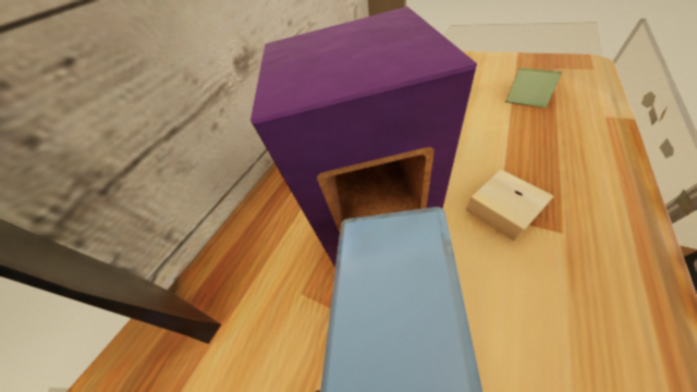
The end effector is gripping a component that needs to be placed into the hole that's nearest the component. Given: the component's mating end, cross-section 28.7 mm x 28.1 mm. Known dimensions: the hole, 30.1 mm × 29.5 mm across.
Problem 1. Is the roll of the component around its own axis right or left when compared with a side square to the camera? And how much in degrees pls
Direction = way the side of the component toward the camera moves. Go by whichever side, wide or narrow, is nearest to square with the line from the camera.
left, 9°
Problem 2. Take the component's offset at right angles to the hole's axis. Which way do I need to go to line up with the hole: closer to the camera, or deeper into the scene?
Closer to the camera.
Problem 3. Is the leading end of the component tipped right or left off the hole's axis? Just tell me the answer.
right
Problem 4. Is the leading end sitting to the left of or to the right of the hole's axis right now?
right
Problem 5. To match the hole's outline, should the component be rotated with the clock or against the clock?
with
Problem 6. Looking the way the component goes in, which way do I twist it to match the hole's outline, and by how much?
Clockwise, 10°
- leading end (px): (398, 235)
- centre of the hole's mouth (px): (379, 197)
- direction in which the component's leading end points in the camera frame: [0.08, -0.78, 0.62]
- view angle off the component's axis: 61°
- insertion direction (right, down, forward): [-0.15, -0.76, 0.63]
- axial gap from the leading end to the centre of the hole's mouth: 12.7 mm
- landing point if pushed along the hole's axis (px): (387, 203)
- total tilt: 13°
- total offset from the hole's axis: 4.9 mm
